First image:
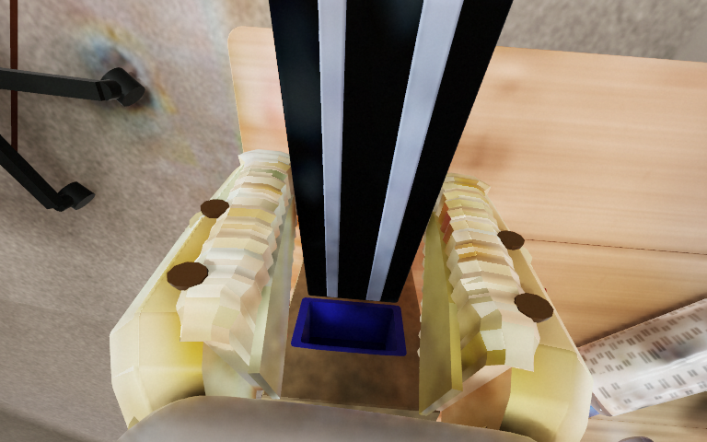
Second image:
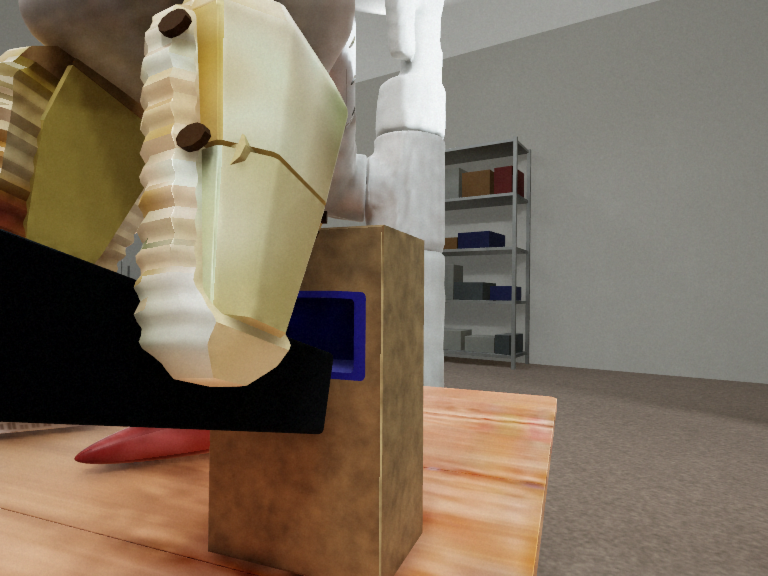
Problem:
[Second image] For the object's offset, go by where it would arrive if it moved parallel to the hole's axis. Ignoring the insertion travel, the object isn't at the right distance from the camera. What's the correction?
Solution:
Bring it closer to the camera.
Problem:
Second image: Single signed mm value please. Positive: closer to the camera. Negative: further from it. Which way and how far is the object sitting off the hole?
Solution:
-5
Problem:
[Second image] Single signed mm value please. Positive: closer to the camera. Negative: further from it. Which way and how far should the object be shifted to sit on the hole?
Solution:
5
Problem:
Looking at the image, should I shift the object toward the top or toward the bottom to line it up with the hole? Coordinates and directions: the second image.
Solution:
Shift it toward the top of the image.
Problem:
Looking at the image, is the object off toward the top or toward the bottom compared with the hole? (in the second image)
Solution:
It's off toward the bottom of the image.
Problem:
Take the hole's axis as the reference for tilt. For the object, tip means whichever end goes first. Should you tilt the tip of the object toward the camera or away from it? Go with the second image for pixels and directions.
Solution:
toward
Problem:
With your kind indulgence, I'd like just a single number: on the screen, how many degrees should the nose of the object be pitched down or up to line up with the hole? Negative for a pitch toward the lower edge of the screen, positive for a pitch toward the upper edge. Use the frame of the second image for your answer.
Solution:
+14.9°
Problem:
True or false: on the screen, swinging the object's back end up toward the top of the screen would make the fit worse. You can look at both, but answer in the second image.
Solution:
True
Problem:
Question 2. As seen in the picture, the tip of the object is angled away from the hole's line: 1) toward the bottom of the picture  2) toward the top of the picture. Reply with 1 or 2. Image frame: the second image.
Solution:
1
